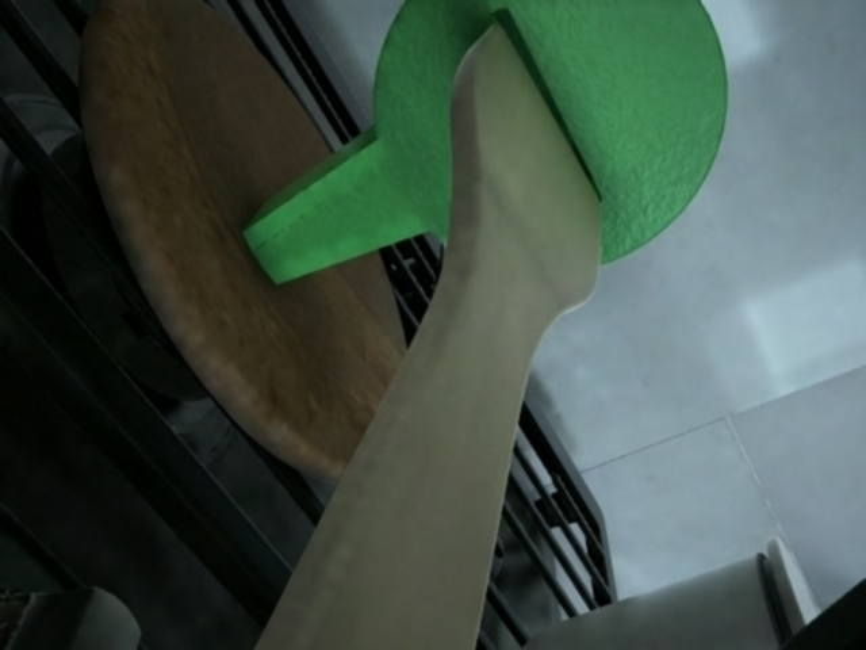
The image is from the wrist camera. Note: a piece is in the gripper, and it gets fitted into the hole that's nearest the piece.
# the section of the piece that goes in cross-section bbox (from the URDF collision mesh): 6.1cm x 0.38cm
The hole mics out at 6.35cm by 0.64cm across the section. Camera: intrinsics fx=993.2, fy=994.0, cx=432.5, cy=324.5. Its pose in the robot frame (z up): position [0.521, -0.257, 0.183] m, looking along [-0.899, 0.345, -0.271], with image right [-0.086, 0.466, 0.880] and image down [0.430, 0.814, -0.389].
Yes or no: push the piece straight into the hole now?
No. Swing the piece's back end 6 degrees right, pivoting on its leading end. Twist it 3 degrees clockwise, as seen from its back end. Then slide it straight in.
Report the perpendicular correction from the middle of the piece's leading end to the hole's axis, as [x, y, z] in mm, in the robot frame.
[0.0, -0.3, -0.1]
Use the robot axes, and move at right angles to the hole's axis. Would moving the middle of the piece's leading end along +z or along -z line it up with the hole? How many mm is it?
0.1 mm -z
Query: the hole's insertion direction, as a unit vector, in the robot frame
[-1.00, 0.00, 0.00]
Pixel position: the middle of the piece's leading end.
[548, 115]
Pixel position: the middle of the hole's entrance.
[547, 112]
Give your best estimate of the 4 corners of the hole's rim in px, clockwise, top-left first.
[485, 15], [506, 4], [604, 201], [584, 211]
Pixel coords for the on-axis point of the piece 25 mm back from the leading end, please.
[540, 140]
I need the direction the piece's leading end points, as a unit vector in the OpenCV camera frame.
[0.18, -0.44, 0.88]
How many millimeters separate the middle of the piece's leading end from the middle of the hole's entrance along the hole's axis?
Can't tell exactly when looking along the axis: about 0 to 17 mm. A side view would settle it.
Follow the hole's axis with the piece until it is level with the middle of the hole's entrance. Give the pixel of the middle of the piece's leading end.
[547, 112]
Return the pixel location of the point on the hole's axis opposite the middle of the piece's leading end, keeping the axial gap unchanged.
[547, 115]
